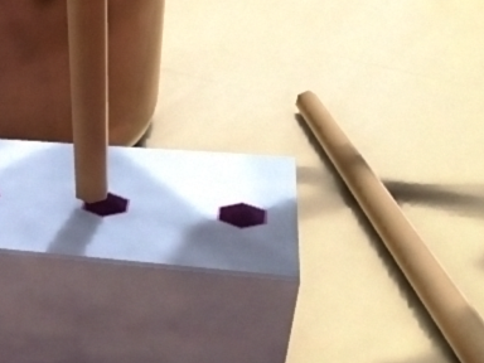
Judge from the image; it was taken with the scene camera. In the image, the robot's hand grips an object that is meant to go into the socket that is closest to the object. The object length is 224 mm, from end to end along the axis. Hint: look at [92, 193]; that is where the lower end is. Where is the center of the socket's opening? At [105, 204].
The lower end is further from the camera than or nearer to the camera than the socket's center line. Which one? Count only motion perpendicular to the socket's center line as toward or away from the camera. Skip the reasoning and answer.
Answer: nearer
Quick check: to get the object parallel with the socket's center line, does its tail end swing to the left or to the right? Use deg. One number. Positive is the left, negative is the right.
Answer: -3
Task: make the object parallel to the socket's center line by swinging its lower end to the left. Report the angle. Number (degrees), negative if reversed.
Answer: 3
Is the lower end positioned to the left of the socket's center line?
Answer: yes
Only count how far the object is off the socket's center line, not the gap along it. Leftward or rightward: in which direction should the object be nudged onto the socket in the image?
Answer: Rightward
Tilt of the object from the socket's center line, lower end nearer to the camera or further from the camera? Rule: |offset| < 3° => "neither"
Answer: further
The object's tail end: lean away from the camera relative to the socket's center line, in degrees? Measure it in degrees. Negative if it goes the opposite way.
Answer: -4
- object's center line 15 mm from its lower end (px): [89, 99]
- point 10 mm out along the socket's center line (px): [108, 141]
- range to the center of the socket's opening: 14.7 cm
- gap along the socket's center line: 2.2 mm
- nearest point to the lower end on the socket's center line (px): [106, 190]
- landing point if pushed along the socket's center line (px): [91, 207]
